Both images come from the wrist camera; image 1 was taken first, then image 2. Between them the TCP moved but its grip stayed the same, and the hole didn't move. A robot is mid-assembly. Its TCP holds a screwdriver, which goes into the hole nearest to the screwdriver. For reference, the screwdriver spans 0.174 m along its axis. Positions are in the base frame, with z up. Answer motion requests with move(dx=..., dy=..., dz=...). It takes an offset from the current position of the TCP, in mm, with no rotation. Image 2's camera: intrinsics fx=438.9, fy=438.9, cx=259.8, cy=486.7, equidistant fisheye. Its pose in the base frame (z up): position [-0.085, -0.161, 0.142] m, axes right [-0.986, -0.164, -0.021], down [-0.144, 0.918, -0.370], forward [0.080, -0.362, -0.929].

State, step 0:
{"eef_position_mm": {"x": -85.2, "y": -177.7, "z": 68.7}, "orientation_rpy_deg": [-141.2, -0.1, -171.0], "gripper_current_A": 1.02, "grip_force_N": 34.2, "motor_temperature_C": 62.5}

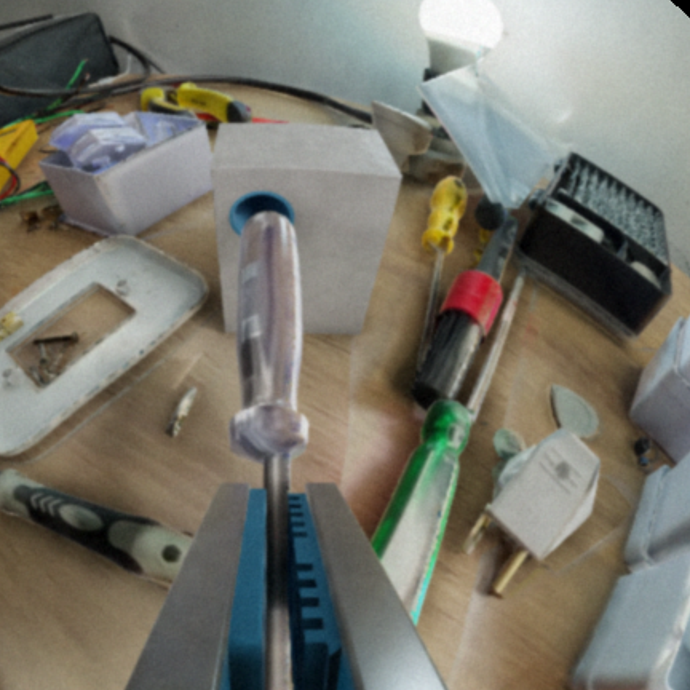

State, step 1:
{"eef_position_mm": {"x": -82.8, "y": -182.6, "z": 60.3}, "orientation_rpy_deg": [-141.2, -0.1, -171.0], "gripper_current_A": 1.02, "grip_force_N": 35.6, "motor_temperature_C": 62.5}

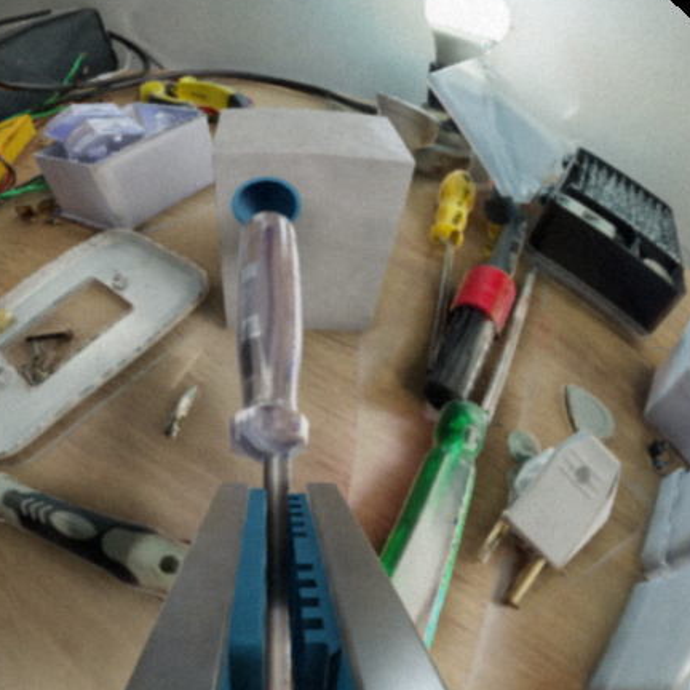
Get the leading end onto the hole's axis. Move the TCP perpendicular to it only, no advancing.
move(dx=0.3, dy=0.1, dz=4.2)
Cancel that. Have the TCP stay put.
move(dx=0.0, dy=0.0, dz=0.0)
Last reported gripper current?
1.02 A
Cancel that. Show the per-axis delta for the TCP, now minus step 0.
{"x": 2.4, "y": -4.9, "z": -8.4}
